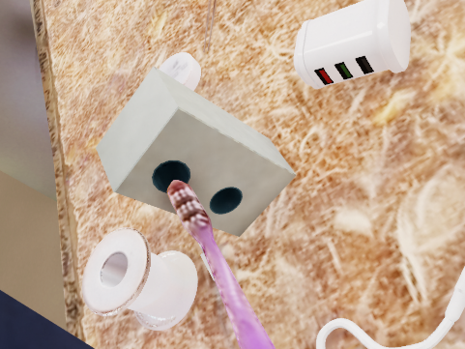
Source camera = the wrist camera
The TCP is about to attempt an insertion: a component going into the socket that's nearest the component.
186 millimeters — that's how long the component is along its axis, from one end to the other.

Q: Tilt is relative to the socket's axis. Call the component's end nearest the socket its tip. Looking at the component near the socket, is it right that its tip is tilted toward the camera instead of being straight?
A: Yes
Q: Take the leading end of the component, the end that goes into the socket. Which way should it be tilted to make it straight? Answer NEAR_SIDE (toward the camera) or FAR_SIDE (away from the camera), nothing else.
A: FAR_SIDE
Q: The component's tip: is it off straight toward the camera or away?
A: Toward, by 6°.
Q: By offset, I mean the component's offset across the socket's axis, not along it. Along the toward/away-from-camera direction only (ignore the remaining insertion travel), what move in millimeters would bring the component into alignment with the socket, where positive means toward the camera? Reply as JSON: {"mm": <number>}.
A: {"mm": 2.7}
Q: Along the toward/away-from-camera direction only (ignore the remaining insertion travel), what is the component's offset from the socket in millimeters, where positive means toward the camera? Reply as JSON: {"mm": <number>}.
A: {"mm": -2.7}
